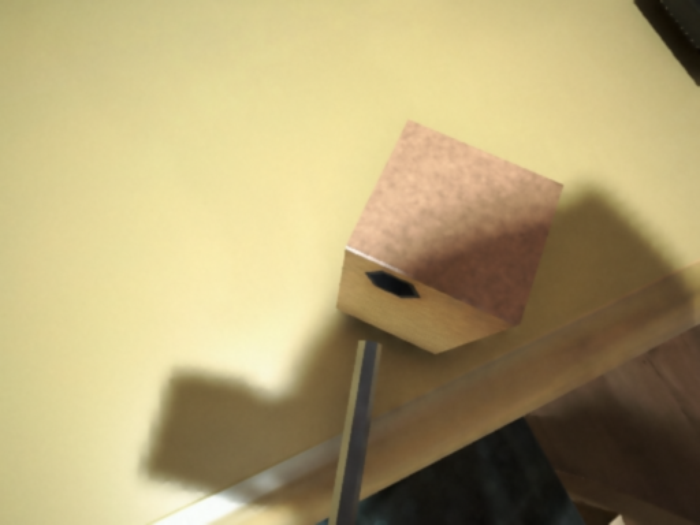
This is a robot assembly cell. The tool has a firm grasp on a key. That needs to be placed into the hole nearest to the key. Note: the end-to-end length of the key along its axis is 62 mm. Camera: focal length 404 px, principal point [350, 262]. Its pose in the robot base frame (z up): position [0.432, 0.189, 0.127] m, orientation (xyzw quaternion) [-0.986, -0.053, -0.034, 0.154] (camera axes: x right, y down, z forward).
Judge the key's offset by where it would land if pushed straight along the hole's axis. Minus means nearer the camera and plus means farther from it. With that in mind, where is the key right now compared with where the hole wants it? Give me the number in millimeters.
-4.2 mm
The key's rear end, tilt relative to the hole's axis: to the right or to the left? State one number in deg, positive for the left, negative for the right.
-14
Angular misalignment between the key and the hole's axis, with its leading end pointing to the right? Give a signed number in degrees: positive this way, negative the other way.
-14
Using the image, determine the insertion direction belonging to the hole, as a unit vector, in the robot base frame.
[0.33, 0.95, 0.00]
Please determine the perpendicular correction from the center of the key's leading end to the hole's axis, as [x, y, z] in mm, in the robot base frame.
[-0.2, 0.1, -4.3]
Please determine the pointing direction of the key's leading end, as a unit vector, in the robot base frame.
[0.09, 1.00, -0.03]
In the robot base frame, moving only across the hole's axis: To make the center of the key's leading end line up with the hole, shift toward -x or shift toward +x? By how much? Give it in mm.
0.2 mm -x
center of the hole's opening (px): [392, 285]
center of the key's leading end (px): [370, 342]
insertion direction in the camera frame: [0.41, -0.86, 0.31]
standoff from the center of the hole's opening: 13.3 mm
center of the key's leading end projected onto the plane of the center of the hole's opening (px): [397, 280]
